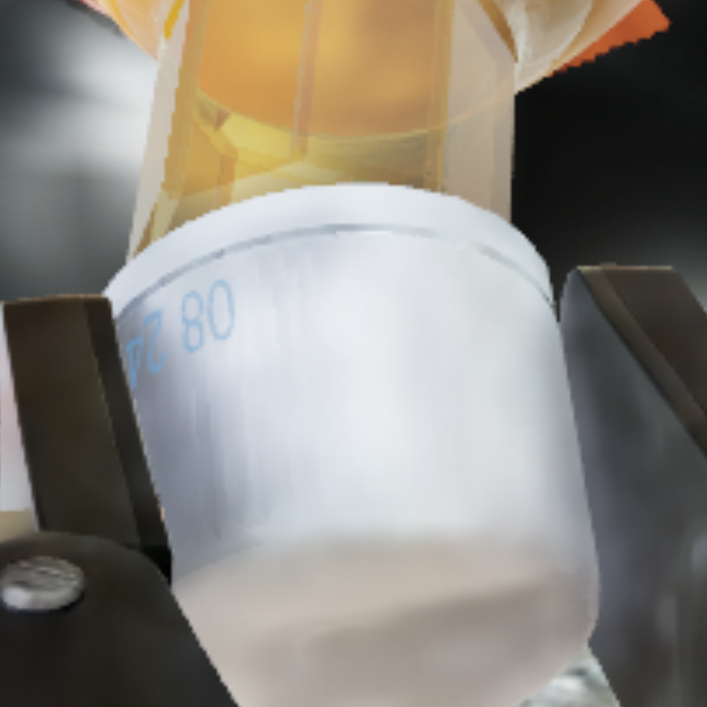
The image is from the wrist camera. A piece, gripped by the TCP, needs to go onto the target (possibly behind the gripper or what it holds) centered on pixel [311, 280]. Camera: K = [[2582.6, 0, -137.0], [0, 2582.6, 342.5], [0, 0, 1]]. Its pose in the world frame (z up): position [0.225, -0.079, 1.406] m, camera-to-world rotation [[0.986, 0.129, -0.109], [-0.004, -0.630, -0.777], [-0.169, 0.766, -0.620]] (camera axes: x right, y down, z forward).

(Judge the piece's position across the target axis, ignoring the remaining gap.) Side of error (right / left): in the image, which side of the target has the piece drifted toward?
Right

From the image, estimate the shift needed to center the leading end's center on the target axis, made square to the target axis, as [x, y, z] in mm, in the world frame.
[-0.6, -0.1, 0.0]

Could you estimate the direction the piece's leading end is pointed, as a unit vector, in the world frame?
[-0.17, 0.05, -0.98]

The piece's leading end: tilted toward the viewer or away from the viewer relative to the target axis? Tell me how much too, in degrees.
4 degrees toward

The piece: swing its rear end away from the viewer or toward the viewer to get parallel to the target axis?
toward

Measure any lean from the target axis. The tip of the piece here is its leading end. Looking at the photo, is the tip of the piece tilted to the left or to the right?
To the left.

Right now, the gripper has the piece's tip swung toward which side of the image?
Left
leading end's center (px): (317, 329)
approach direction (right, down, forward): [0.17, -0.77, 0.62]
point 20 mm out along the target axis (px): (292, 518)
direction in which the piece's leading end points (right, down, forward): [-0.01, -0.81, 0.59]
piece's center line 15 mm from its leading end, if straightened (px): (303, 510)
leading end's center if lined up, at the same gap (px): (307, 328)
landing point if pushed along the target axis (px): (321, 280)
